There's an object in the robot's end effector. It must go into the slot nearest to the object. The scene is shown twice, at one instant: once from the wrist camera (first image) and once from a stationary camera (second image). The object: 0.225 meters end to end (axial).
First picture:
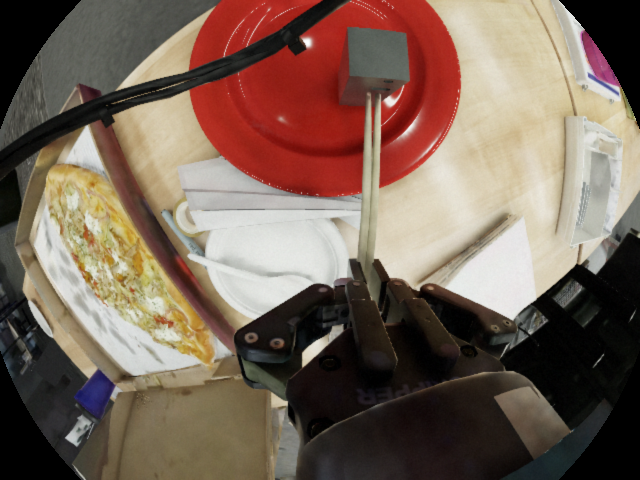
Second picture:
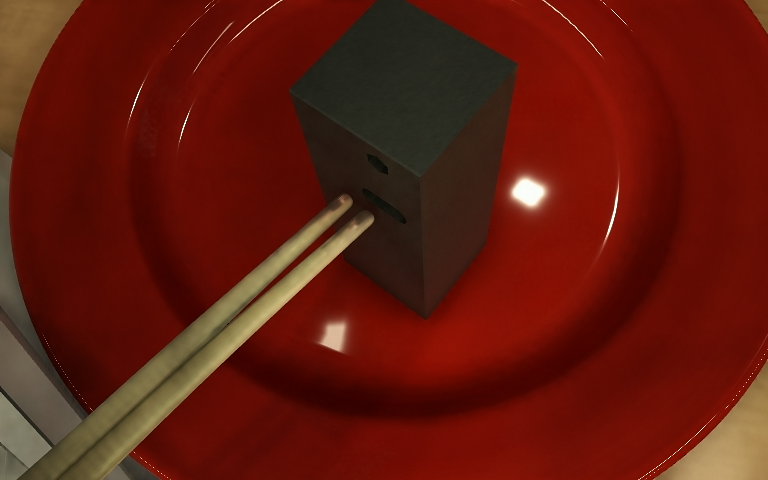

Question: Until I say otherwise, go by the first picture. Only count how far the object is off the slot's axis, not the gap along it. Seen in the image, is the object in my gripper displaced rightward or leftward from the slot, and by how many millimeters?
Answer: Leftward, 5 mm
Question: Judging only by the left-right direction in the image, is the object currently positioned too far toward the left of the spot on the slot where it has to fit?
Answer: Yes
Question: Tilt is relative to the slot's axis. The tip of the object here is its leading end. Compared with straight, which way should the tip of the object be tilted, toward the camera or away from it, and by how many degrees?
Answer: Toward the camera, 9°
